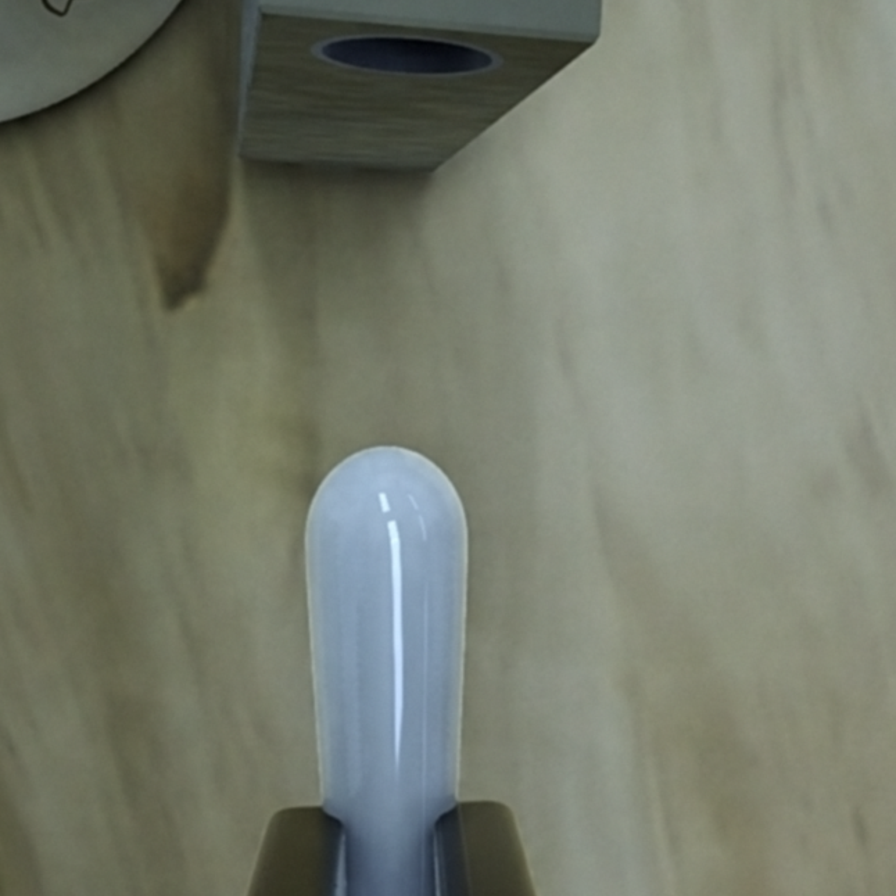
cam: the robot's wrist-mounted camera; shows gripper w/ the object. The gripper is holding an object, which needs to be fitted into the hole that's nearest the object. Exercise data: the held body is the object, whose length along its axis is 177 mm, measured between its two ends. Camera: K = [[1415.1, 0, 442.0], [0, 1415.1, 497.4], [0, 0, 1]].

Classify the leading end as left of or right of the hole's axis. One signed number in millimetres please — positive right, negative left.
0
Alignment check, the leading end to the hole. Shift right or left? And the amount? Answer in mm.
0 mm
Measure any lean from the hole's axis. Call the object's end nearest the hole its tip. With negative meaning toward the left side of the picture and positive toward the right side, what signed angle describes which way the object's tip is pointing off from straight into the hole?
-3°
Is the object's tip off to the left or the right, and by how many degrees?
The left, 3°
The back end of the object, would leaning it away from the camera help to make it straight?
Yes
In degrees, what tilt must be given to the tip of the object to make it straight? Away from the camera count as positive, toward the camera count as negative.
-3°
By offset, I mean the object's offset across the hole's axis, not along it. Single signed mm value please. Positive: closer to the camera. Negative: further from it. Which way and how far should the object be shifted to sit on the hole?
-2
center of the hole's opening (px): (407, 56)
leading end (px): (385, 446)
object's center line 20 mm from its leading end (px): (388, 683)
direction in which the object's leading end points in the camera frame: [-0.01, -1.00, -0.05]
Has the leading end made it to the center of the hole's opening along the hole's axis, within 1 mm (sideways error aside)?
no
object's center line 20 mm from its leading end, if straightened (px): (374, 681)
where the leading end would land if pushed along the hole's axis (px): (404, 50)
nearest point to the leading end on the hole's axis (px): (389, 445)
